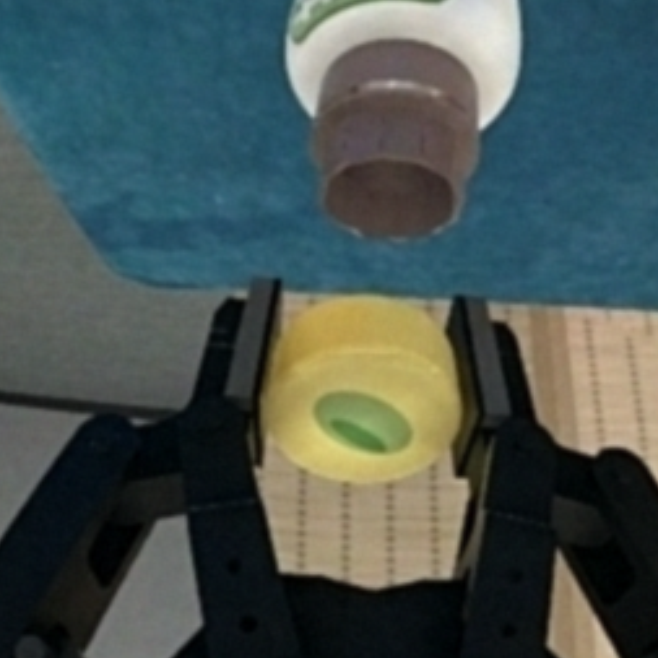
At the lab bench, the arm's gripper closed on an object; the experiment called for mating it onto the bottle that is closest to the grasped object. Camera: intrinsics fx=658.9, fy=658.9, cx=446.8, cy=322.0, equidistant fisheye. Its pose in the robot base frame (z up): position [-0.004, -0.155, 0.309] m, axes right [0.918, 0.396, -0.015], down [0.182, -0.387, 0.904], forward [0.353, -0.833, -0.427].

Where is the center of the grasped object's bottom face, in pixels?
(363, 365)

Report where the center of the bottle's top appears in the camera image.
(390, 201)

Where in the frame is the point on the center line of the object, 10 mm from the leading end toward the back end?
(363, 397)

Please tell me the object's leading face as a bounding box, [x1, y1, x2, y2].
[273, 292, 453, 426]

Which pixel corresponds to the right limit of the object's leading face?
(452, 368)

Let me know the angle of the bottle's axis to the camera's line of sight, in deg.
54

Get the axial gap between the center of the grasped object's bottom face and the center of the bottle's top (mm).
36.5

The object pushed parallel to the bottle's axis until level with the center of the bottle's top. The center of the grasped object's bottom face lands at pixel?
(374, 227)

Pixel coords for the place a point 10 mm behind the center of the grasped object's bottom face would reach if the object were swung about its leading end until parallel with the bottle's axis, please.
(360, 408)

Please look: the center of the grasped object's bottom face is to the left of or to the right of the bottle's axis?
Left

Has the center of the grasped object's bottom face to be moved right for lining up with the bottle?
Yes

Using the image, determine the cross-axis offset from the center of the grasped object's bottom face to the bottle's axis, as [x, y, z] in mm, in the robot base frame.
[0.1, 12.0, 0.0]

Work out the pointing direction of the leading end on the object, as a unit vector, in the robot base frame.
[0.07, -0.45, -0.89]

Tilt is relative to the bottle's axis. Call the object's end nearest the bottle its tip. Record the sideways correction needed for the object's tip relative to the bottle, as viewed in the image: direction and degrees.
Right, 3°

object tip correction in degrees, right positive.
3

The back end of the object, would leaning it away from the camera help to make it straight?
Yes

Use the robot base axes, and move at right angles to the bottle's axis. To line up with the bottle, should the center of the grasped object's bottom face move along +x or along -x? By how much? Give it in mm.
0.1 mm +x

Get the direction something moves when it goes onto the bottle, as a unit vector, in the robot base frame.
[0.00, 0.00, -1.00]

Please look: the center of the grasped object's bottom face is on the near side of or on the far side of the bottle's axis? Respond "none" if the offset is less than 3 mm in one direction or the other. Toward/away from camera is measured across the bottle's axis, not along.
Far side

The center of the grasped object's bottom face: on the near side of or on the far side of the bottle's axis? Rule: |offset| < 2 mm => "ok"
Far side

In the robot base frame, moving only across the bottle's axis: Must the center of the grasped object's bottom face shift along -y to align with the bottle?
No
